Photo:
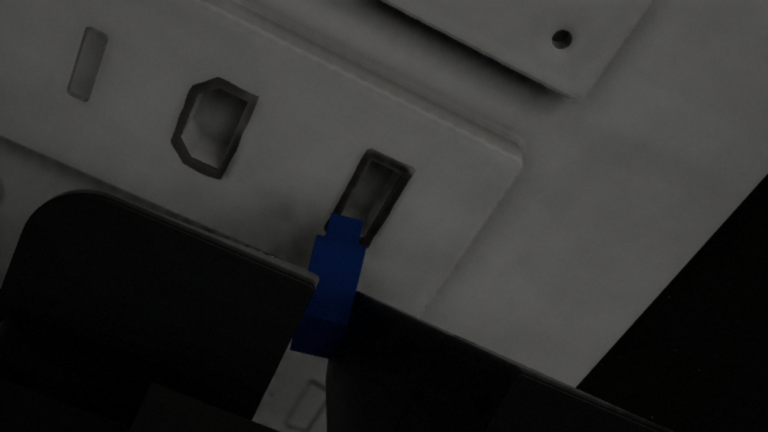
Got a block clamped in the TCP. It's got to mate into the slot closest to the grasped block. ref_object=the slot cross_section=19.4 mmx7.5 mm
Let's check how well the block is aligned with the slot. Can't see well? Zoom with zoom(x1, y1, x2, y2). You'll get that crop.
zoom(150, 70, 440, 360)
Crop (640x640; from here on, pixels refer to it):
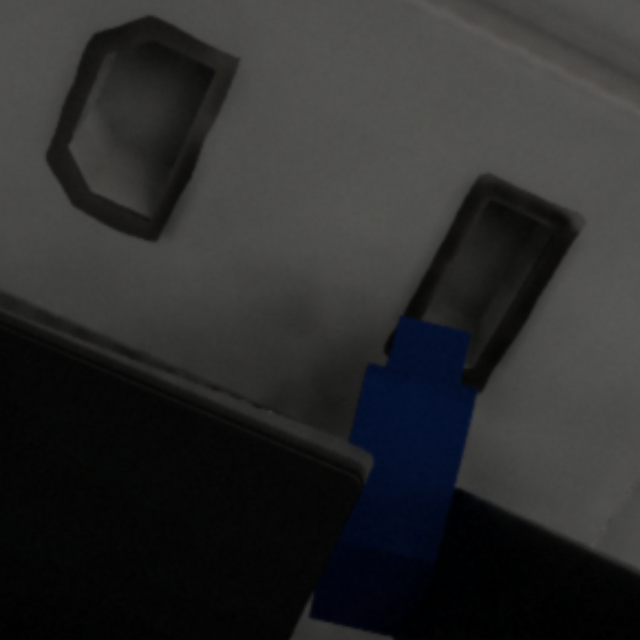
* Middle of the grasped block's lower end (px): (417, 399)
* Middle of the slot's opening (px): (480, 289)
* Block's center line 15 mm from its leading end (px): (392, 502)
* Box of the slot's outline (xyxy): [405, 197, 558, 375]
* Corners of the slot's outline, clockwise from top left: (489, 197), (558, 230), (471, 375), (405, 345)
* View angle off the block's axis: 39 degrees
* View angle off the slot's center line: 31 degrees
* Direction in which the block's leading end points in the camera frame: [0.10, -0.58, 0.81]
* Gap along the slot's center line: 11.3 mm
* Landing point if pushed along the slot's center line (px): (430, 336)
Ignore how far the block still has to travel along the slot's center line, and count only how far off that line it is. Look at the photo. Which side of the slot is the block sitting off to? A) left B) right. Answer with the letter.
A
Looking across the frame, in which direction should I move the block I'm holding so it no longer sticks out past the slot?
To the right.
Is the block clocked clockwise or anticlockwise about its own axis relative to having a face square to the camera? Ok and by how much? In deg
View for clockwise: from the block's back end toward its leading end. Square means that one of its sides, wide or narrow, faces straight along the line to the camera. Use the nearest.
0 degrees
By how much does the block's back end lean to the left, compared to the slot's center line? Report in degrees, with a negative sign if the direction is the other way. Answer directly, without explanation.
+1
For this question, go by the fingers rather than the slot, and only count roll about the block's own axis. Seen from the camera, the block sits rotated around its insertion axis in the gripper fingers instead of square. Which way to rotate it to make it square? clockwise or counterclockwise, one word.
clockwise
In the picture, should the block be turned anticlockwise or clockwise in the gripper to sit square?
clockwise
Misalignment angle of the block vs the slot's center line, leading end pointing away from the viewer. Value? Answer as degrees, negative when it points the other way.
-4
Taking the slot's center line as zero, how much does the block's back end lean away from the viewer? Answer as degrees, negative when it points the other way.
+4
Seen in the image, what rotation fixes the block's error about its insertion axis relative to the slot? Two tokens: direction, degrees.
clockwise 14
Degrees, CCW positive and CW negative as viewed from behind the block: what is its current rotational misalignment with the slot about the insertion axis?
14°
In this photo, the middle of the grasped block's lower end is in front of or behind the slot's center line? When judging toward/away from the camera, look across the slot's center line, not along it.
Behind
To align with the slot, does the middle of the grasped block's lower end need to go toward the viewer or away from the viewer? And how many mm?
6.5 mm toward
